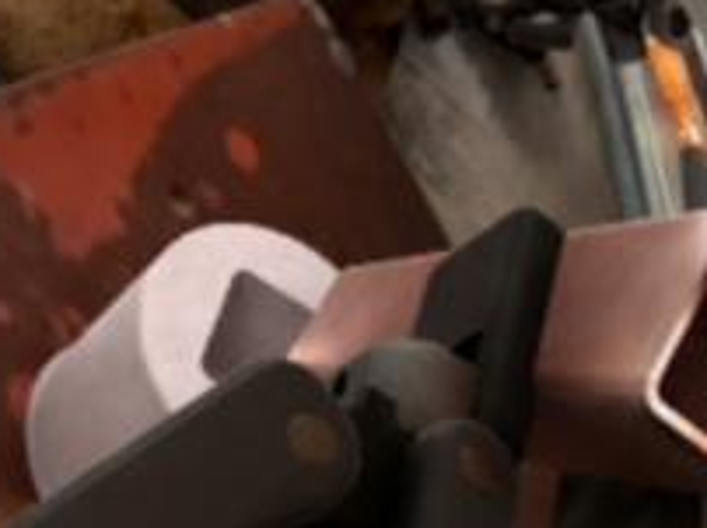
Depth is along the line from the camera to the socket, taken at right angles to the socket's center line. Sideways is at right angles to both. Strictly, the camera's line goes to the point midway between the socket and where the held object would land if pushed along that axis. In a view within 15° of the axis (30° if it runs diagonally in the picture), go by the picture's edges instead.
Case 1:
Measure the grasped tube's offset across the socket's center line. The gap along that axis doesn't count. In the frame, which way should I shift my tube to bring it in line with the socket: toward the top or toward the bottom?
top

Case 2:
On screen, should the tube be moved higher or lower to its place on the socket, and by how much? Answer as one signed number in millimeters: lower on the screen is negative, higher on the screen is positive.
+10.2 mm

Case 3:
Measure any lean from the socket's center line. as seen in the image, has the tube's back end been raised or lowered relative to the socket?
it's been lowered.

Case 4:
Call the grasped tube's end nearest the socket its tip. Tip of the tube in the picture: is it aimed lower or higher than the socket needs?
higher

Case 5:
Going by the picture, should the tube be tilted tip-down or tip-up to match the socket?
tip-down

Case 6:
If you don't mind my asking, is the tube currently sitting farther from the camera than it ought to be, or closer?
farther

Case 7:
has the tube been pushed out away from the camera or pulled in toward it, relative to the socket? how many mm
pushed out away from the camera, 8.8 mm

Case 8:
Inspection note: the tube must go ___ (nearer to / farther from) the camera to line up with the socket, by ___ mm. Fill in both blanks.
Nearer to, 8.8 mm

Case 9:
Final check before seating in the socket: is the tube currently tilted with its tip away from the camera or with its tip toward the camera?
It is tilted with its tip 25° away from the camera.

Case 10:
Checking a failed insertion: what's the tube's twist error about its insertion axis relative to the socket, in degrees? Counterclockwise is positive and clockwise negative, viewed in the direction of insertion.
-3°

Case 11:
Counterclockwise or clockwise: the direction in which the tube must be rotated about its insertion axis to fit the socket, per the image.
counterclockwise

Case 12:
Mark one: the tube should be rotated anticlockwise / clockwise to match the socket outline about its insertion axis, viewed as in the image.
anticlockwise
